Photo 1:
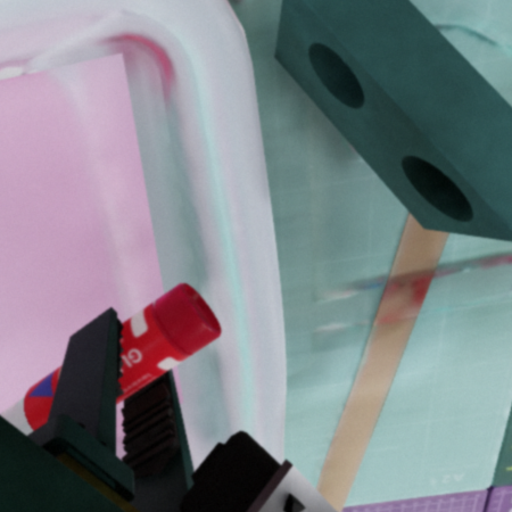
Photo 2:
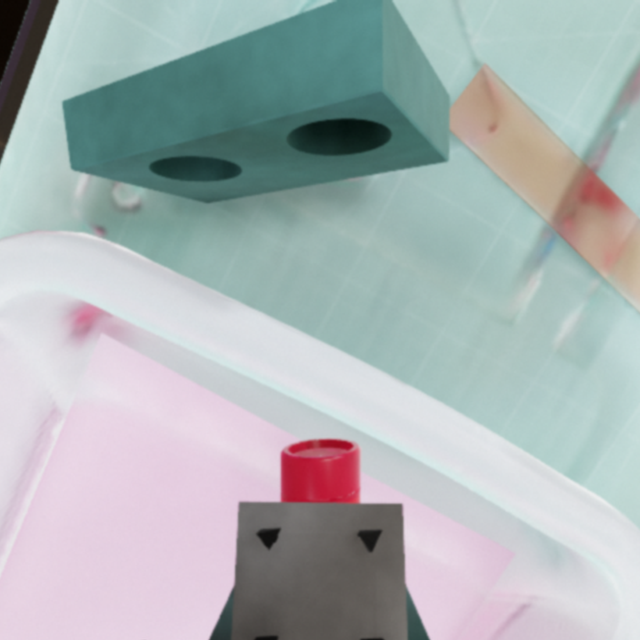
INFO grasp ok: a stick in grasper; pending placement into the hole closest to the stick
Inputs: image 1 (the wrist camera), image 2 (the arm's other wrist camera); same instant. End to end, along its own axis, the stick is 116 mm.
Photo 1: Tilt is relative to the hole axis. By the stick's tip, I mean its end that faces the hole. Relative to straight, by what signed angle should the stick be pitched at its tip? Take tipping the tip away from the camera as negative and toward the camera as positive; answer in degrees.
+3°
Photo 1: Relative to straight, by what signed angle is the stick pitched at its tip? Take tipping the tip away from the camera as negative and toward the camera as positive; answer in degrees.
-3°
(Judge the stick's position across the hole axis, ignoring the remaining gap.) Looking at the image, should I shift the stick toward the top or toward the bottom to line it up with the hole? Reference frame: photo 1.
Shift it toward the bottom of the image.
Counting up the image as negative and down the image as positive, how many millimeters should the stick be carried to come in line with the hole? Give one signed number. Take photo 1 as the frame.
+11.8 mm
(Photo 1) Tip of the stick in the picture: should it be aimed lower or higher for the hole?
lower
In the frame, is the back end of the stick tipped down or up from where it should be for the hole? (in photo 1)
down
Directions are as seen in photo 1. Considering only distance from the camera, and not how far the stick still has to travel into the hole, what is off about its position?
It is too far from the camera
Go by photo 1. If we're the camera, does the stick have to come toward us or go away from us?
toward us
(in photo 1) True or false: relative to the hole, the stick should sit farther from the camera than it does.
False
